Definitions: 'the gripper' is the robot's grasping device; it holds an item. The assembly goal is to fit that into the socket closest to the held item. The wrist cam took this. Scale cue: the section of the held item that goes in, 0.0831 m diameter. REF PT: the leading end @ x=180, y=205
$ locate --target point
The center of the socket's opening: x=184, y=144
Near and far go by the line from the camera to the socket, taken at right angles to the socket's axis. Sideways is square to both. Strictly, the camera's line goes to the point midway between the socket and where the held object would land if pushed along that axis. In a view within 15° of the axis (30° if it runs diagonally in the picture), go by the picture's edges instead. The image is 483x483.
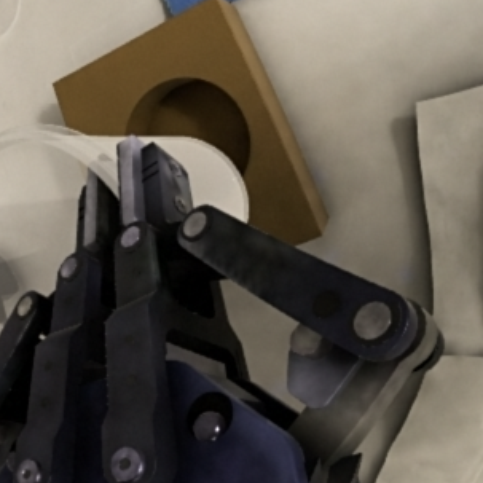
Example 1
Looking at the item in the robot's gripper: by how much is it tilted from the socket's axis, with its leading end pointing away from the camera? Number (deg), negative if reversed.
0
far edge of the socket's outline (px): x=127, y=164
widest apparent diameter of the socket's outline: 133 px
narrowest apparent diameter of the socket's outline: 125 px
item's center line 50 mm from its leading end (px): x=139, y=225

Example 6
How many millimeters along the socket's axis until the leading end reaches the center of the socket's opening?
Hard to tell at this size: about 15 to 46 mm. A closer look would settle it.
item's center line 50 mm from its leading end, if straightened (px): x=139, y=223
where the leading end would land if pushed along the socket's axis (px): x=197, y=197
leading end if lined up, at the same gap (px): x=165, y=147
